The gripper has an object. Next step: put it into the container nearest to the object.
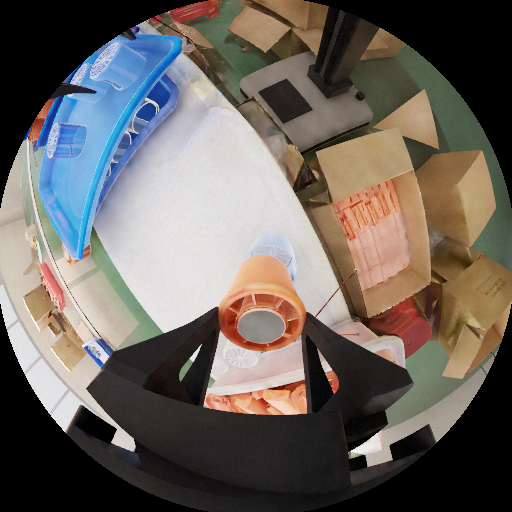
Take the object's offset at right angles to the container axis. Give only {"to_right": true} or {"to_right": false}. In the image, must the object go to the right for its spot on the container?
{"to_right": true}
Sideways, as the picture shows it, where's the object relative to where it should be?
Too far left
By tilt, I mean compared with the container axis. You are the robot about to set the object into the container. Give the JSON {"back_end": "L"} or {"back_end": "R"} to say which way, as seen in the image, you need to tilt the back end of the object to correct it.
{"back_end": "L"}
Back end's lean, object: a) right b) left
a
